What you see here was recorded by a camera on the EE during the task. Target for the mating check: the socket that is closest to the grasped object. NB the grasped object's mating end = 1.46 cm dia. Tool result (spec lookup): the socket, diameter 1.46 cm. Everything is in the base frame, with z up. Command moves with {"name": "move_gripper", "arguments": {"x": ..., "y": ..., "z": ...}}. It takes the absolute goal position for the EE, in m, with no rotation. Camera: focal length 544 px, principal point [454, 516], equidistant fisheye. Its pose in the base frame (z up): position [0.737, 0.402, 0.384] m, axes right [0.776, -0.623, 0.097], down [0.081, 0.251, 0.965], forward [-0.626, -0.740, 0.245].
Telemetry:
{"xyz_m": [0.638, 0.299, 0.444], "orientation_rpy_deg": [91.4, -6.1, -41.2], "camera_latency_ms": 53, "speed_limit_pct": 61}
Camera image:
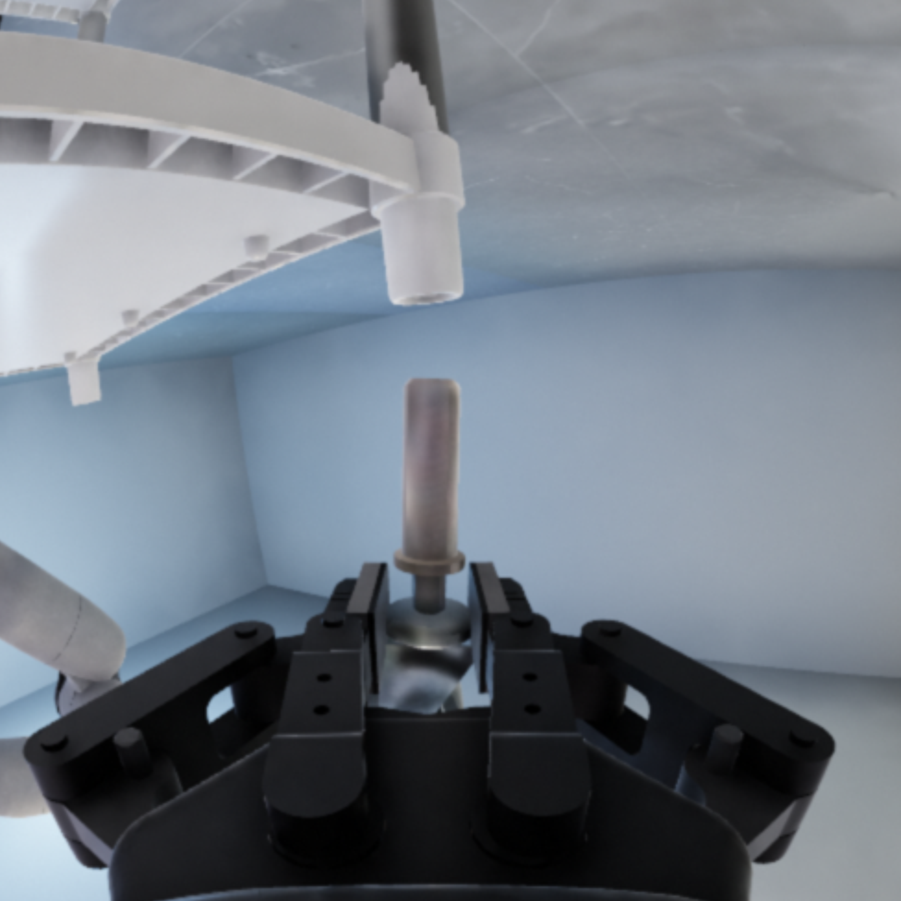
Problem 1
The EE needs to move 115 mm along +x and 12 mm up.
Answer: {"name": "move_gripper", "arguments": {"x": 0.753, "y": 0.299, "z": 0.456}}
